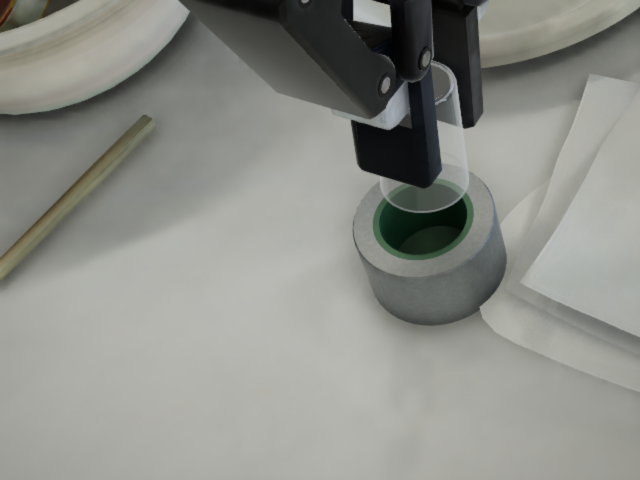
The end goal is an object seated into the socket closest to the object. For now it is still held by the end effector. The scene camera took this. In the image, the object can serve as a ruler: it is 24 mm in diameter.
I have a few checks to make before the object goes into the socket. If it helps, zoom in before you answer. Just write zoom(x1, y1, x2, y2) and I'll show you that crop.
zoom(310, 120, 530, 340)
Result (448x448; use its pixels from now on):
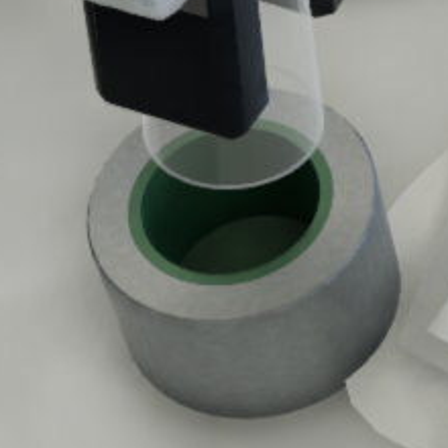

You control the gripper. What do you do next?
Tilt the object's rear end 8° left and 7° to the near side, pivoting on its leading end. Shift the object 0.34 cm left and 0.54 cm to the far side. Then guide it straight in.

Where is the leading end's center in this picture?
[233, 126]

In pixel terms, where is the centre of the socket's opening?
[229, 200]

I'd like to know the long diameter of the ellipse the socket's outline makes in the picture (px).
183

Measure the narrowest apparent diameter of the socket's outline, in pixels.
142

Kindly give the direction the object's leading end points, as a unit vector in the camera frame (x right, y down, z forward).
[0.12, 0.70, 0.70]

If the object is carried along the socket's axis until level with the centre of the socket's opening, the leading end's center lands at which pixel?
[262, 222]
